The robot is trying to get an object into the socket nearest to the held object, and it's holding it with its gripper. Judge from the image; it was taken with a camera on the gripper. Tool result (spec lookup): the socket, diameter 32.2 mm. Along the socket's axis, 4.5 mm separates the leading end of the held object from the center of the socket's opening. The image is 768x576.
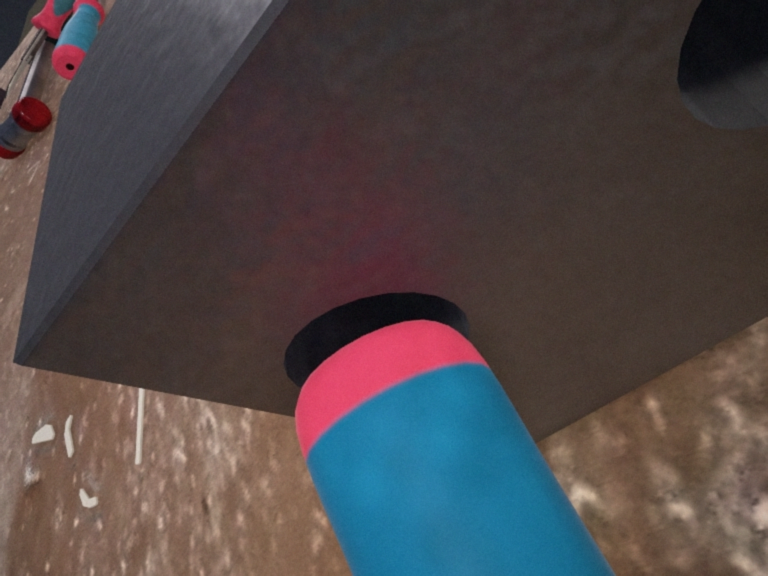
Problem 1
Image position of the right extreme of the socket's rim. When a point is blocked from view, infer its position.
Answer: [470, 328]

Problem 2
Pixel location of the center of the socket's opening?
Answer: [378, 351]

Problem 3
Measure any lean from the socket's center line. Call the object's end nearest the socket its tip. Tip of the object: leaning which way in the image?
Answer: Left

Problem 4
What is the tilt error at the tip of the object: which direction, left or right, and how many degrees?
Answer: Left, 12°

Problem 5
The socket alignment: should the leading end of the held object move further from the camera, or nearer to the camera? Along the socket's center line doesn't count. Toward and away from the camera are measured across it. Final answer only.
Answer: further

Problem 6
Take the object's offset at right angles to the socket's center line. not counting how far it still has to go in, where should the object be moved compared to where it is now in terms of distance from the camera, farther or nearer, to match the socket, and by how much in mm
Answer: farther, 3.4 mm

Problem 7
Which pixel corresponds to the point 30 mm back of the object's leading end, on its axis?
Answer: [464, 544]

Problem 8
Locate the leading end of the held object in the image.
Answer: [373, 365]

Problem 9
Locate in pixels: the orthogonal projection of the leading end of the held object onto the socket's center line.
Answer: [384, 373]

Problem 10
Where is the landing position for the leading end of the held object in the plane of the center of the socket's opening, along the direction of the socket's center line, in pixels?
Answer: [368, 342]

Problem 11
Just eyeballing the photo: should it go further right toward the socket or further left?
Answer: It should go further right.

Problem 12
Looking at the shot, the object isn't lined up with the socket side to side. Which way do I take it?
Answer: Right

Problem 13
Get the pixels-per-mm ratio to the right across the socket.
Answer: 5.8

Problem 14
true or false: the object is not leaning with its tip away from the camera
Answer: true

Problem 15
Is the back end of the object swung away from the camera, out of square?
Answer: Yes

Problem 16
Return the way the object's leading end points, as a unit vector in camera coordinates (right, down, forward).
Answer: [-0.42, -0.76, 0.49]

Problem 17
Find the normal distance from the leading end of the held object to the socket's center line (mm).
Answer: 3.7 mm

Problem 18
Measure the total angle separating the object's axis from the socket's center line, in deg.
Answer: 14°
